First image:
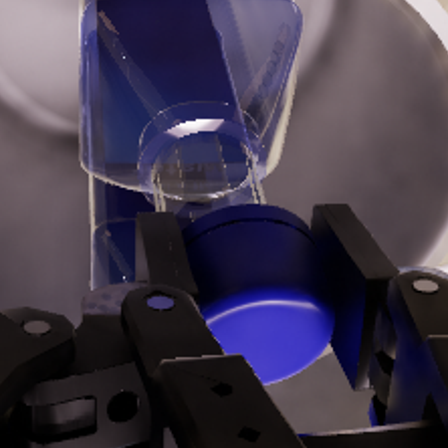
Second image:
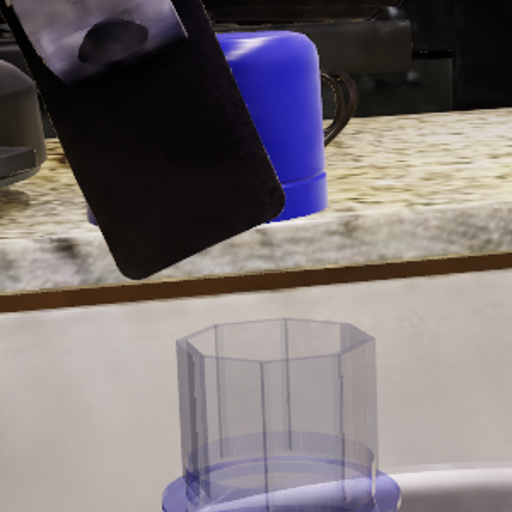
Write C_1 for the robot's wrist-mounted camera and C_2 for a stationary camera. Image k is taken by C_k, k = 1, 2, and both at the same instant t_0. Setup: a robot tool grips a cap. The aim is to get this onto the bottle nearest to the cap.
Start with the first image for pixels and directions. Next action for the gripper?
Shift the cap 4 mm left and 7 mm away from the camera. Then push it straight on.

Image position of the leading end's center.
(240,261)

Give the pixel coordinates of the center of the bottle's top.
(214,231)

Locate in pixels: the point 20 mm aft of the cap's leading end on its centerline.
(256,335)

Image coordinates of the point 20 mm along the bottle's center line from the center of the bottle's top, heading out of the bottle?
(226,298)

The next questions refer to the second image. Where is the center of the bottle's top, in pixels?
(274,339)

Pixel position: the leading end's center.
(207,211)

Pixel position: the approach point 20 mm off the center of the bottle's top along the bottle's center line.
(269,188)

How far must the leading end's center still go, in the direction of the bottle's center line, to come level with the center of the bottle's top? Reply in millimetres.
17 mm

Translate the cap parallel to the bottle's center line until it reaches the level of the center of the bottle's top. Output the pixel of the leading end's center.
(213,337)

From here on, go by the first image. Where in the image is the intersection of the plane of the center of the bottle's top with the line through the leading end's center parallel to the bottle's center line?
(228,205)
